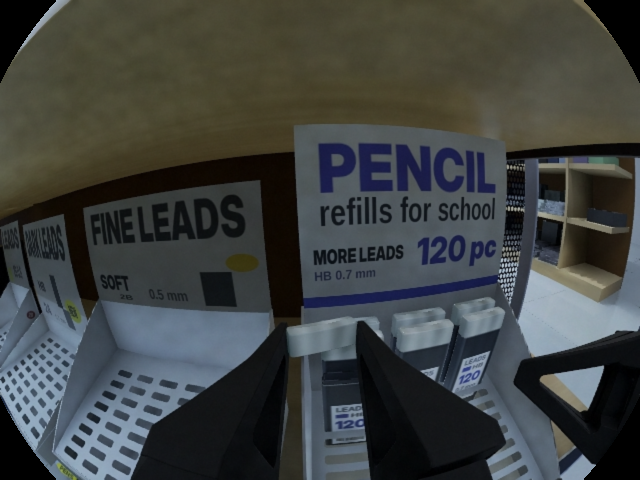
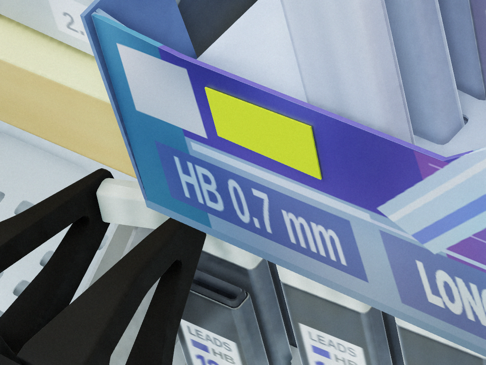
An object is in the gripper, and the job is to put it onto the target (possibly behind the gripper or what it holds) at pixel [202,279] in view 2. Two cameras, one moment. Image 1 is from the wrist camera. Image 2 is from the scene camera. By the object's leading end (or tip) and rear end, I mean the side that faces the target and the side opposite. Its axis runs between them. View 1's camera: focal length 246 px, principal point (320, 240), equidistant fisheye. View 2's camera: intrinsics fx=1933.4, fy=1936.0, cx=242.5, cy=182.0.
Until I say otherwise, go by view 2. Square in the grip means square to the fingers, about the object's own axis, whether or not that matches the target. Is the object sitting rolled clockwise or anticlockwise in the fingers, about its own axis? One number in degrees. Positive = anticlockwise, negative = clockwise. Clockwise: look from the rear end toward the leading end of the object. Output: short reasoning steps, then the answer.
Across its leading end, its midline runs from (105, 213) to (201, 226)
Square in the fingers, that would run from (114, 202) to (193, 238)
So it's rolled about 20° anticlockwise
Answer: 20

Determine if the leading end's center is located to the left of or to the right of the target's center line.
left

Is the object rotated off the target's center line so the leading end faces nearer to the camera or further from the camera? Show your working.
If it were straight, the object would be seen about 47° from end-on
It's seen about 49° from end-on
Its rear end leans 49 - 47 = 2° further from the camera, so its leading end points nearer to the camera
Answer: nearer

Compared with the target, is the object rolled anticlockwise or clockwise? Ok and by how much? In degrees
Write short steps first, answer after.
Across its leading end, its midline runs from (105, 213) to (201, 226)
Matched to the target, that would run from (113, 203) to (193, 237)
So it's rolled about 18° anticlockwise
Answer: anticlockwise, 18°

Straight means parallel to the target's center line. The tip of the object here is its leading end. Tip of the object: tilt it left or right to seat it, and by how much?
Right by 4°

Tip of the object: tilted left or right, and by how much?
Left by 4°

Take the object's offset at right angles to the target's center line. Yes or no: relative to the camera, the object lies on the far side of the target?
Yes

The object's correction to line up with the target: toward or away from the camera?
Toward
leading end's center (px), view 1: (322, 347)
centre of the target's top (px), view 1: (352, 374)
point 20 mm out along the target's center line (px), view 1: (354, 344)
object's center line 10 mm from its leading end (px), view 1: (322, 328)
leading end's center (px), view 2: (153, 220)
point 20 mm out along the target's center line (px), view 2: (189, 234)
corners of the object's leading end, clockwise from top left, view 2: (110, 205), (206, 217), (197, 235), (100, 222)
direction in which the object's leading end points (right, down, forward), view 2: [0.12, 0.75, 0.65]
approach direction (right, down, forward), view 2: [0.18, 0.71, 0.68]
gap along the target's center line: 19.4 mm
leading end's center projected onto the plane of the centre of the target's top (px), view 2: (166, 263)
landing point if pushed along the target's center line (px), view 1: (323, 376)
